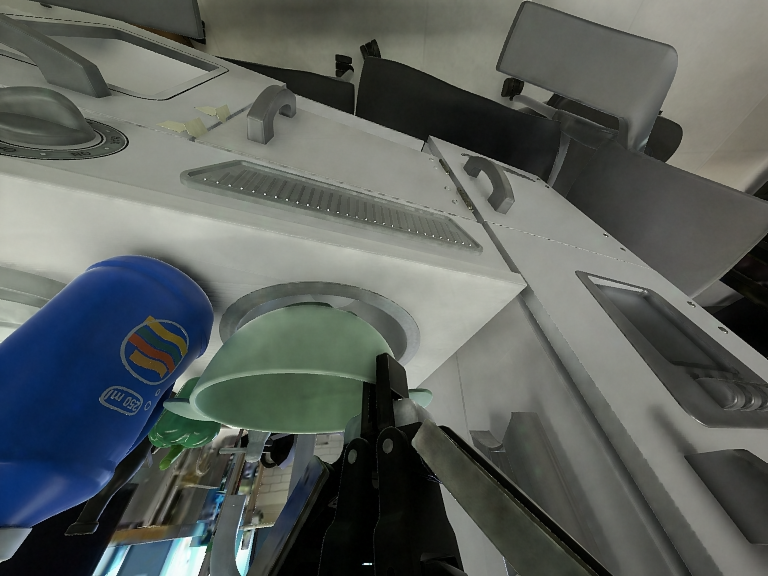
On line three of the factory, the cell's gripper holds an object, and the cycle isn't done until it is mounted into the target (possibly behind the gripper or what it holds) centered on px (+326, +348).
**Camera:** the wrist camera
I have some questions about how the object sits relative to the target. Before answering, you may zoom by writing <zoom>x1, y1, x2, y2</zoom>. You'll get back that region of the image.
<zoom>110, 126, 560, 576</zoom>
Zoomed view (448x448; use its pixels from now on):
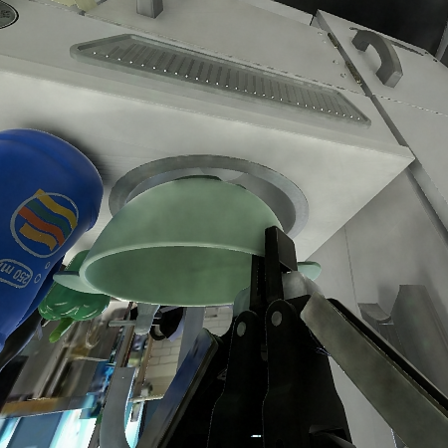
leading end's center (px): (208, 204)
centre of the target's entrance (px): (215, 221)
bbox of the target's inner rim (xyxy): [126, 168, 295, 253]
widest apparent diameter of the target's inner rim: 169 px
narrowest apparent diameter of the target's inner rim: 85 px
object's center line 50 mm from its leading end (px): (197, 272)
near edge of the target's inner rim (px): (223, 168)
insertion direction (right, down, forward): [-0.06, -0.73, 0.68]
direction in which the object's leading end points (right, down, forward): [-0.05, -0.74, 0.67]
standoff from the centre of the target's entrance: 2.6 mm
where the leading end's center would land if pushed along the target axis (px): (208, 201)
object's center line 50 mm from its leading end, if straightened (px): (197, 272)
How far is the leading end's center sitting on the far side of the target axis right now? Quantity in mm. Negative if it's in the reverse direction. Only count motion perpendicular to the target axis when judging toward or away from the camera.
-31.0
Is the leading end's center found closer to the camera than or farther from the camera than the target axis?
closer
